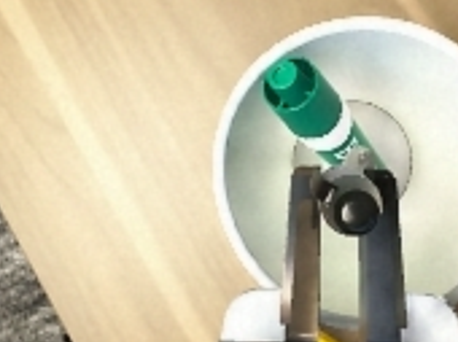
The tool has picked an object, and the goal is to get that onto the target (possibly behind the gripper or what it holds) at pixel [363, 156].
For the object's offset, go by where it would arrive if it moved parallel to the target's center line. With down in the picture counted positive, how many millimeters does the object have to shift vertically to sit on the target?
-7.7 mm

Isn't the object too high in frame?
No

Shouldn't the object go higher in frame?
Yes

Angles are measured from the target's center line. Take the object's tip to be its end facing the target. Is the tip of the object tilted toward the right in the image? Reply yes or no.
no

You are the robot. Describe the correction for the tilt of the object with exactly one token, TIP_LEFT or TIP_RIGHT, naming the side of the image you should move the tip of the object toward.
TIP_RIGHT

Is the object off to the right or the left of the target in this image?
The left

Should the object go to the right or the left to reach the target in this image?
The right
